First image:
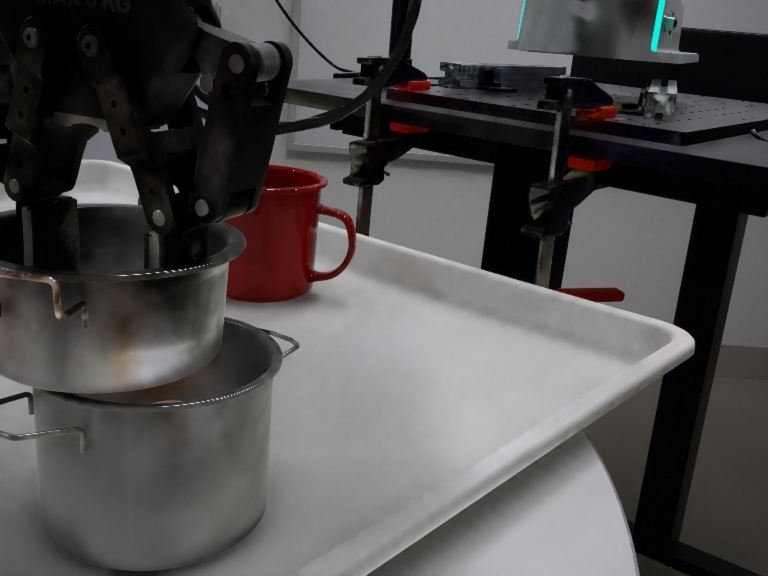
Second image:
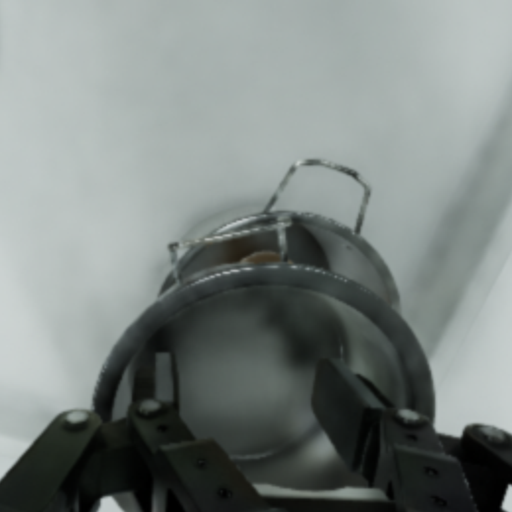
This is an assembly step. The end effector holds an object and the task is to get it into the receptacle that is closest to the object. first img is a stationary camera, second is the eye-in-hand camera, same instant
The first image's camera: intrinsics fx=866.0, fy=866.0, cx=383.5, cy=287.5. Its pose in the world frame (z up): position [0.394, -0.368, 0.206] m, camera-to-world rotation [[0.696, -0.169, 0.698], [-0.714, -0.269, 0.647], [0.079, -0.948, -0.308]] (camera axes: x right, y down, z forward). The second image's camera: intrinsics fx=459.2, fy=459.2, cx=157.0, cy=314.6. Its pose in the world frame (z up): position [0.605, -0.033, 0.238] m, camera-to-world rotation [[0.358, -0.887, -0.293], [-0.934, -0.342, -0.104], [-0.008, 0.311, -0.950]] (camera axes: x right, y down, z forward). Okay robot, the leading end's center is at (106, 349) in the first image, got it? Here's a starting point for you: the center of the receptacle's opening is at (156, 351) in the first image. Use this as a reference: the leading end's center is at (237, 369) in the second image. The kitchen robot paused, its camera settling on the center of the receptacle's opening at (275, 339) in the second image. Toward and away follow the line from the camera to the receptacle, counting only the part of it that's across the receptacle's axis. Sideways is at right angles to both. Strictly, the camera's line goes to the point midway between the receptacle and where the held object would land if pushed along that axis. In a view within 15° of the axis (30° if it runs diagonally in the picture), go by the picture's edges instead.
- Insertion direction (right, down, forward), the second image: [0.01, -0.31, 0.95]
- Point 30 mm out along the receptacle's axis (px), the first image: (156, 277)
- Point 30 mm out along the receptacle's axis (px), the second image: (297, 372)
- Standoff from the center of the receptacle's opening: 0.16 cm

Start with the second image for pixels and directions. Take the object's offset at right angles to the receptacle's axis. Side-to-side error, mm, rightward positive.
-18.2 mm

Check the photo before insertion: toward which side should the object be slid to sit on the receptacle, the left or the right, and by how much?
The right, 18.2 mm

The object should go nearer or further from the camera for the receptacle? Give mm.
Nearer, 4.0 mm.

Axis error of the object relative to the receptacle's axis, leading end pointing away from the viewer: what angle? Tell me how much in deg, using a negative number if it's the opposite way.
0
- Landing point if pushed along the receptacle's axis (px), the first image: (106, 353)

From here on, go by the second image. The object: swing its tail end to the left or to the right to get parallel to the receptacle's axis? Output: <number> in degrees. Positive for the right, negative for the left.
0
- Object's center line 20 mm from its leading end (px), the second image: (246, 393)
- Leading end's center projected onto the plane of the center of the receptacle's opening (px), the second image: (236, 367)
